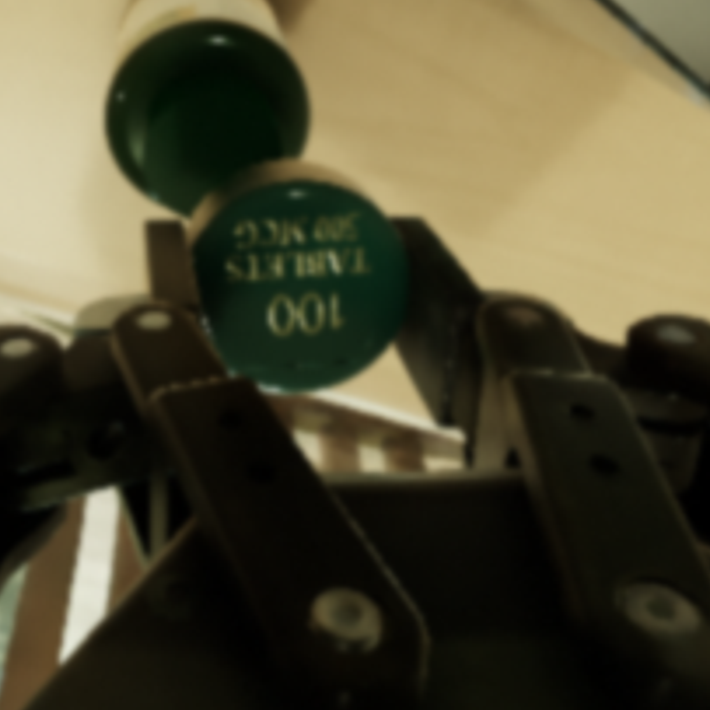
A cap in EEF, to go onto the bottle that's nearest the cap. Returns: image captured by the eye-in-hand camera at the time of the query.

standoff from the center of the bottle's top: 32.2 mm
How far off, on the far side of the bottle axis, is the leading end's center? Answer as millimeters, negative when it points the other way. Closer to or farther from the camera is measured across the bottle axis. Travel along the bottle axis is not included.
9.6
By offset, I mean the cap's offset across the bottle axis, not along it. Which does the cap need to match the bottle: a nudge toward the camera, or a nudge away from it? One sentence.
It needs a nudge toward the camera.
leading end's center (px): [285, 259]
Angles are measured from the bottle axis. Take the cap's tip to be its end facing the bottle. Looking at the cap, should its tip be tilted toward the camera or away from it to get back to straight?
toward
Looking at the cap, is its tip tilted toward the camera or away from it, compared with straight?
away
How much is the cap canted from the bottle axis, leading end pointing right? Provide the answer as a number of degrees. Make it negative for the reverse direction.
-2.3
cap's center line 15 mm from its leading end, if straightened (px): [296, 301]
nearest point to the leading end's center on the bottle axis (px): [220, 224]
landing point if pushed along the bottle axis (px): [267, 189]
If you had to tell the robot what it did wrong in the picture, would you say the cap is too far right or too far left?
I'd say it's too far right.
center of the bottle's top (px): [212, 159]
